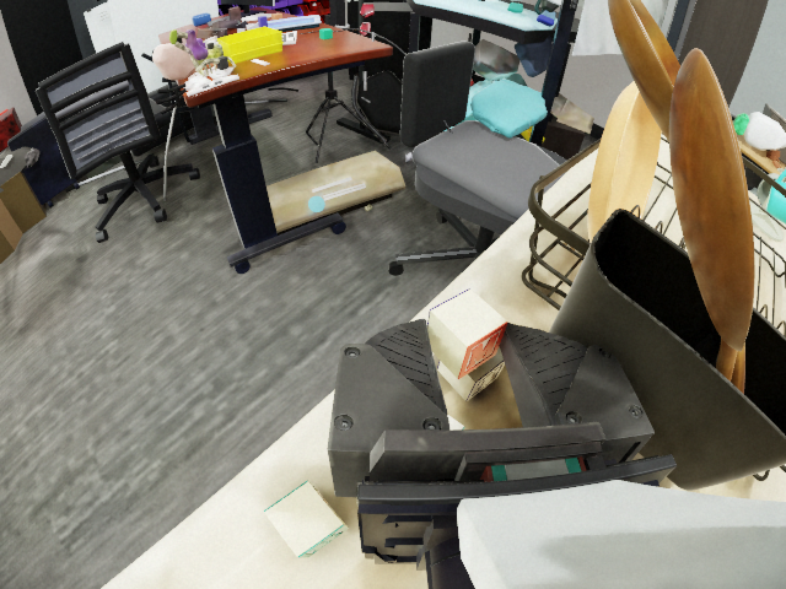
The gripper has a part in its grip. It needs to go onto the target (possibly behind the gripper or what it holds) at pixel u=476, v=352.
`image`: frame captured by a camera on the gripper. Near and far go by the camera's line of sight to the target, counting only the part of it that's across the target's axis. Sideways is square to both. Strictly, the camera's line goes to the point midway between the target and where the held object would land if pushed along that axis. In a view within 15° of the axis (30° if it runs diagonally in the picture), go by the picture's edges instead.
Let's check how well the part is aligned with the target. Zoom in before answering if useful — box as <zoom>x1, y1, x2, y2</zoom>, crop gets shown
<zoom>340, 270, 510, 440</zoom>
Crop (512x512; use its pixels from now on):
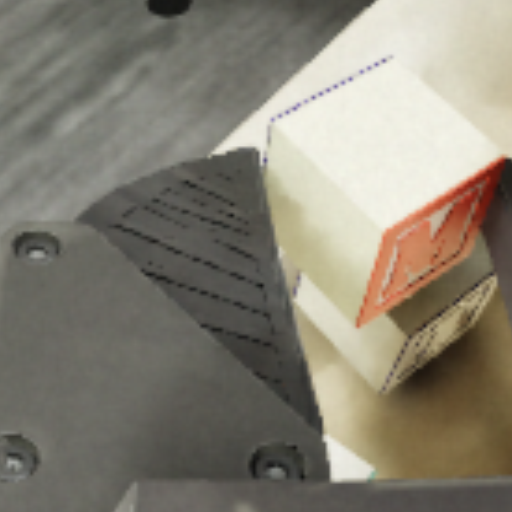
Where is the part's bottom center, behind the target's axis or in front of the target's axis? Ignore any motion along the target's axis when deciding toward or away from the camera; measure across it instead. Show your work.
Bottom at (362, 239), target at (412, 246)
Gap along the axis ≈ 11.2 mm
Pushed straight on, it lands at (352, 267)
Its miss has a component of 40.3 px toward the viewer
Scale that way ≈ 4.25 px/mm
Offset = 40.3 / 4.25 = 9.5 mm
=> In front
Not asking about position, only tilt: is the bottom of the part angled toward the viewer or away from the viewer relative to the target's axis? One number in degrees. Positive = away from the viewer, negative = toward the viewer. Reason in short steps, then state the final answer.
If it were straight, the part would be seen about 32° from end-on
It's seen about 38° from end-on
Its back end leans 38 - 32 = 6° away from the viewer, so its bottom points toward the viewer
=> -6
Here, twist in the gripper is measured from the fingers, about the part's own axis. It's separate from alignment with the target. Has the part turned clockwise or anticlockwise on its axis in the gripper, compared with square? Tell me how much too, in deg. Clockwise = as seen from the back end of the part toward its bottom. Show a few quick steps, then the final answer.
Across its bottom, its midline runs from (312, 188) to (415, 291)
Square in the fingers, that would run from (353, 178) to (371, 304)
So it's rolled about 35° anticlockwise
=> Anticlockwise, 35 degrees
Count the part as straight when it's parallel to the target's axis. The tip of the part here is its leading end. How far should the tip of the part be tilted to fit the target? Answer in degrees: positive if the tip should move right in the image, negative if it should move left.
-3°
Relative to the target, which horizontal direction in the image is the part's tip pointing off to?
Right
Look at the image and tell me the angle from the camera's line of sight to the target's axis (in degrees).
33 degrees
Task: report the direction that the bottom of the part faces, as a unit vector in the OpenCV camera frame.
[-0.03, 0.71, 0.71]
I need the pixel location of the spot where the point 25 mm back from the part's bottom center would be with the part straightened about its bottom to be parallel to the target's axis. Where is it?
(387, 166)
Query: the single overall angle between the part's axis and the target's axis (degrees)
7 degrees
